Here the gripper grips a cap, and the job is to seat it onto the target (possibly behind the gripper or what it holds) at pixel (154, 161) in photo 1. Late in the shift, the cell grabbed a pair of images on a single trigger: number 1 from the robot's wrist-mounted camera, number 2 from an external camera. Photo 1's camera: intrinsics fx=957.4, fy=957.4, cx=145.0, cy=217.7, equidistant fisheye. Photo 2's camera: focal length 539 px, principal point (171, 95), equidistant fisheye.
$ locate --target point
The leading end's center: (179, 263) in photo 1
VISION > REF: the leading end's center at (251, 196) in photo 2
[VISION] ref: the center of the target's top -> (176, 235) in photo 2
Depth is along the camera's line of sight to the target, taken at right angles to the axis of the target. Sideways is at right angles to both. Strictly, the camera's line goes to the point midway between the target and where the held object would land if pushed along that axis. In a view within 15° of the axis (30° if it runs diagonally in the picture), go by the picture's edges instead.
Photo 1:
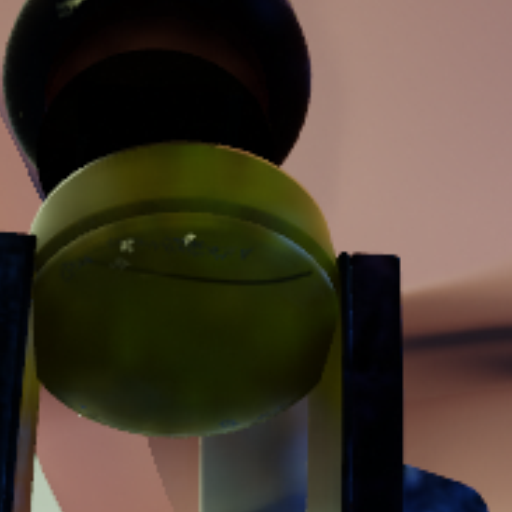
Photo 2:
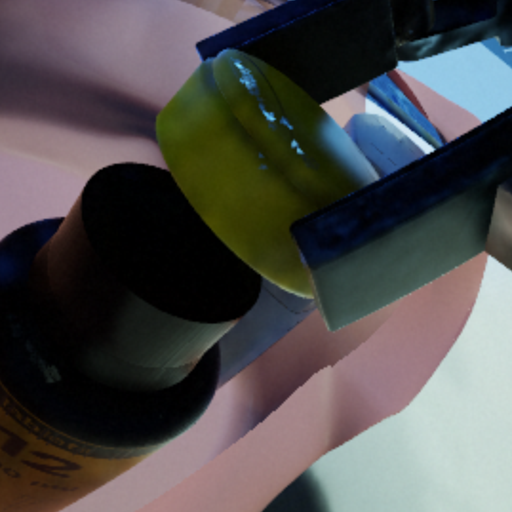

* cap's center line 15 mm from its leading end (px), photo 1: (181, 350)
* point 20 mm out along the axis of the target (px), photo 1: (152, 239)
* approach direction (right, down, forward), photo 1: [0.02, -0.50, 0.87]
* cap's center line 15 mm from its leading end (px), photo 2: (318, 133)
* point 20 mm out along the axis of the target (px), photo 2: (251, 140)
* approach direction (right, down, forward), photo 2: [-0.50, 0.76, 0.41]
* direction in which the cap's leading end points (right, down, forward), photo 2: [-0.65, 0.70, 0.30]
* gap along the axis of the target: 7.8 mm
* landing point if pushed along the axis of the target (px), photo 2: (225, 227)
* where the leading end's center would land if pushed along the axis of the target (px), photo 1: (179, 233)

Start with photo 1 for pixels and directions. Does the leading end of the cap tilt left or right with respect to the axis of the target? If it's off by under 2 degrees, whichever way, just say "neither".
neither

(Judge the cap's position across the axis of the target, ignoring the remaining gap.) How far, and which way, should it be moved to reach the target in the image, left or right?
3.3 mm left

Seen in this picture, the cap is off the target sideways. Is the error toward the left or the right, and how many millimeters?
Toward the right, 3.3 mm

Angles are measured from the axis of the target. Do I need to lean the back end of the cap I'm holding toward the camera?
Yes.

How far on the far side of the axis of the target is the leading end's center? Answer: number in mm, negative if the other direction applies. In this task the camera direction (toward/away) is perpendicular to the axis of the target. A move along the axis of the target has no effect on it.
11.1

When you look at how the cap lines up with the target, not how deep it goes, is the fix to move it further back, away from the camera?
No

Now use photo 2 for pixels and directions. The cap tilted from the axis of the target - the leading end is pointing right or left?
left

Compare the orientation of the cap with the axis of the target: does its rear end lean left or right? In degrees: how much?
right, 8 degrees

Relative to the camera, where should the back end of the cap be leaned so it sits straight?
Toward the camera

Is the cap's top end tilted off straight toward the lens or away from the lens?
Away from the lens, 9 degrees.
